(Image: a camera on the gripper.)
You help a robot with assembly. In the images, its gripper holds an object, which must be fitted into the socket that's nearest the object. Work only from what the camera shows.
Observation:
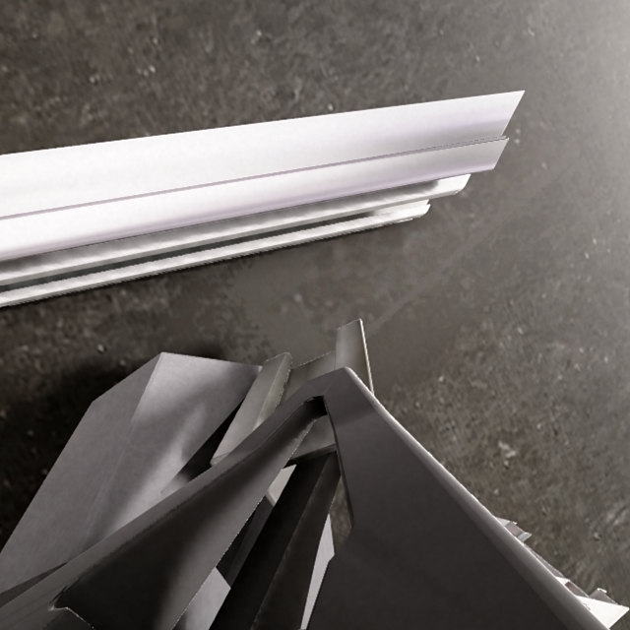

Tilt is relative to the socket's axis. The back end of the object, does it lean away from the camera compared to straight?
Yes

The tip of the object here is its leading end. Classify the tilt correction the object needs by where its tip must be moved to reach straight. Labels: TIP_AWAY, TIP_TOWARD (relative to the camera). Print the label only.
TIP_AWAY

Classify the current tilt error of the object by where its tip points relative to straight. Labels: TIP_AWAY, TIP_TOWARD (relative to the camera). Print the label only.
TIP_TOWARD

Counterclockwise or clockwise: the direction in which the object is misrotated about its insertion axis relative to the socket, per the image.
counterclockwise

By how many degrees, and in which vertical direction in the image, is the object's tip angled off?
5° up

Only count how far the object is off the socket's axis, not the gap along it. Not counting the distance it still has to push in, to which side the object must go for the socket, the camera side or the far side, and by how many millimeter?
To the camera side, 6 mm.

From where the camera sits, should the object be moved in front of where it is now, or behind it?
in front

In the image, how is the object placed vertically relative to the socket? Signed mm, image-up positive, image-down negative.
+8 mm

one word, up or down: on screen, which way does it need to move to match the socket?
down

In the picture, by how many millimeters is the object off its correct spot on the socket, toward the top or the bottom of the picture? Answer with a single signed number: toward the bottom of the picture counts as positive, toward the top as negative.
-8 mm
